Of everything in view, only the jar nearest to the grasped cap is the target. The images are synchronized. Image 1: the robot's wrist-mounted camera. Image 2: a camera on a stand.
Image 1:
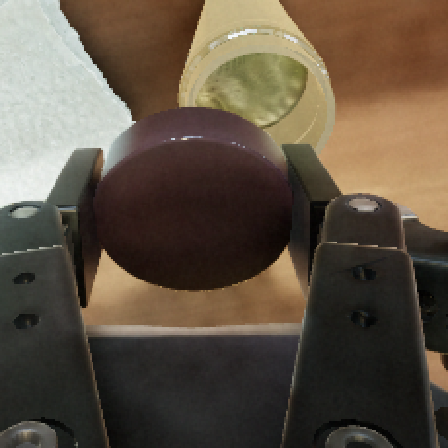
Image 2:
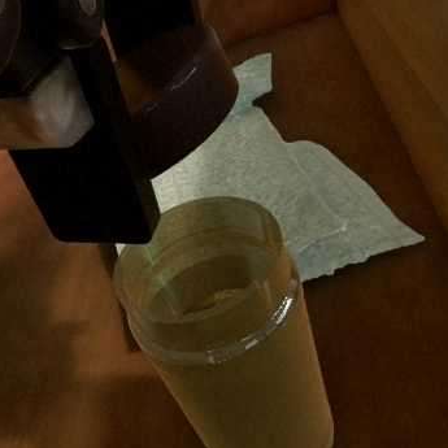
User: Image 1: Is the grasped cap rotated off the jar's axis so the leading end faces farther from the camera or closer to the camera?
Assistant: closer

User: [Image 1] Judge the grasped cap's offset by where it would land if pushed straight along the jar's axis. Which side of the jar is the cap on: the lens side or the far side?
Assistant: the far side

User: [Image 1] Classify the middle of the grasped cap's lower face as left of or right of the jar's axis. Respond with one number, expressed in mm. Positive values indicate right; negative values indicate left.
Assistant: -18.2

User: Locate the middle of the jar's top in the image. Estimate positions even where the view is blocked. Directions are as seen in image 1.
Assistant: (259,117)

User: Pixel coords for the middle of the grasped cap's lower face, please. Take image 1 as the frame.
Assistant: (193,187)

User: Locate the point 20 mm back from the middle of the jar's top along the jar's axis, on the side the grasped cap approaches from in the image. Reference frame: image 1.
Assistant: (268,149)

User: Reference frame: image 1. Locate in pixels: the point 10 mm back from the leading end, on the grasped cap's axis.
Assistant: (193,216)

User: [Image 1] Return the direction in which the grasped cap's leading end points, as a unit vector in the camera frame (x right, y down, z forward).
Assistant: [0.03, -0.53, 0.85]

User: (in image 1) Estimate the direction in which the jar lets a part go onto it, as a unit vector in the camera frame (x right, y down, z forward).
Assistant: [0.05, -0.36, 0.93]

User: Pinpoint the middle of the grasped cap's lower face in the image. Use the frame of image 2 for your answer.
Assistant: (147,133)

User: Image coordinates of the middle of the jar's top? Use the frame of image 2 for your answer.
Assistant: (193,252)

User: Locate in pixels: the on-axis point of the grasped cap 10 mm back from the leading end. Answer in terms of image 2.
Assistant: (123,94)

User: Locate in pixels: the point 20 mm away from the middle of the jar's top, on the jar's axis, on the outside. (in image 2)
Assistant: (163,178)

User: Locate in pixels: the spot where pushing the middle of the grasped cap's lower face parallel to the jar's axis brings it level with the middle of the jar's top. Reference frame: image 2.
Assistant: (176,204)

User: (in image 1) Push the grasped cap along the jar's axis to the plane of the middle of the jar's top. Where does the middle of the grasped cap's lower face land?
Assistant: (193,150)
